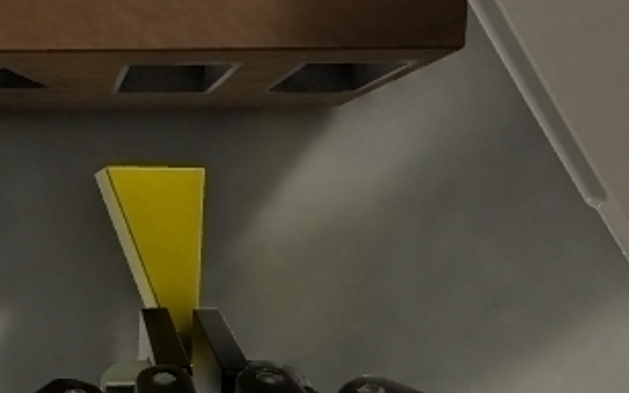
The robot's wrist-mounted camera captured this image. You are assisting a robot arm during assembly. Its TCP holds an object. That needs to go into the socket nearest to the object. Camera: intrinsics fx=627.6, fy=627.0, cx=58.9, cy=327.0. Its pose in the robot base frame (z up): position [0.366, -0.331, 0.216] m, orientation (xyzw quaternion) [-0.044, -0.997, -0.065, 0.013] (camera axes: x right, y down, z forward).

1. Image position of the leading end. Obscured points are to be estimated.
x=145, y=170
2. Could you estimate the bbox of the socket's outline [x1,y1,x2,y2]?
[116, 64, 235, 93]
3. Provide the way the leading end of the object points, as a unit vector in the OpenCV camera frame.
[0.01, -0.98, -0.18]
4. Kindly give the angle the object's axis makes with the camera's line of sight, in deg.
86 deg
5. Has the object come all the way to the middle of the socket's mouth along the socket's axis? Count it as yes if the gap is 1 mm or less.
no
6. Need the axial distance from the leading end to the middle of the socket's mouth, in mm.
25 mm
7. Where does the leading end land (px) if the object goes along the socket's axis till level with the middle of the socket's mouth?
x=145, y=76
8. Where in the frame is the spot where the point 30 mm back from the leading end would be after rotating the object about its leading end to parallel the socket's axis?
x=145, y=280
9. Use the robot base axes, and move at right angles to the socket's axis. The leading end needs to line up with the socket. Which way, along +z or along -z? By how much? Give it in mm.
-z, 4 mm
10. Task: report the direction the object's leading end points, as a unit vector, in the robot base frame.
[-0.10, -0.99, 0.05]
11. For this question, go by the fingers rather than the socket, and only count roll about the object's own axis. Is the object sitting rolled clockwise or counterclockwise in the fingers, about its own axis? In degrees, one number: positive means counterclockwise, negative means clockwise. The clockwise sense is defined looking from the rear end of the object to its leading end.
-3
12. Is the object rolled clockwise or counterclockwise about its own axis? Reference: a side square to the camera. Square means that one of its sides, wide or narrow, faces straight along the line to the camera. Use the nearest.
clockwise
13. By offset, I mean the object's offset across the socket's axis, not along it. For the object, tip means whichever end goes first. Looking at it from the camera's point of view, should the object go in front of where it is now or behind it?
behind
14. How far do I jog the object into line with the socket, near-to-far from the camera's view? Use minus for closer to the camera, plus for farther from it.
+6 mm
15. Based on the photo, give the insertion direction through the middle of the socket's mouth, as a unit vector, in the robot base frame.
[-0.07, -1.00, 0.00]
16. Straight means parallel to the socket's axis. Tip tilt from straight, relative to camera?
2° toward the camera.
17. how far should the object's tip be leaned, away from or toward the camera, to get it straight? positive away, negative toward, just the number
+2°
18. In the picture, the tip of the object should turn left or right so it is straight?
left
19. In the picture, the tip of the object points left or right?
right
